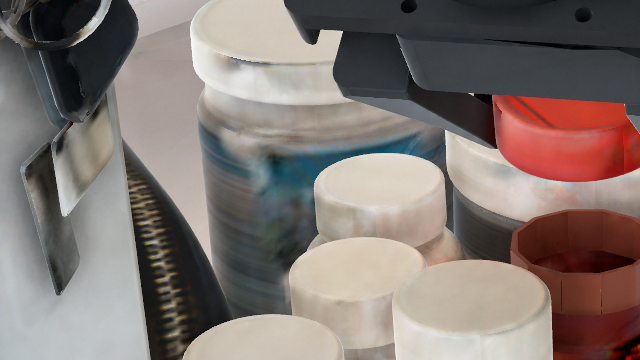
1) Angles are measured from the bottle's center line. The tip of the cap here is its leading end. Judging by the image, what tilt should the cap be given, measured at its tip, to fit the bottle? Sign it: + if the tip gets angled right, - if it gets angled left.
-2°

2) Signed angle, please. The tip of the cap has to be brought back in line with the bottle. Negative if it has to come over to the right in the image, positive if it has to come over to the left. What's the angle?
2°

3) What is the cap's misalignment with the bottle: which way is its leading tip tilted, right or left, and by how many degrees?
Right, 2 degrees

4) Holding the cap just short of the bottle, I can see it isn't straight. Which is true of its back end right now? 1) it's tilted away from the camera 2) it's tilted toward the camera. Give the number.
2
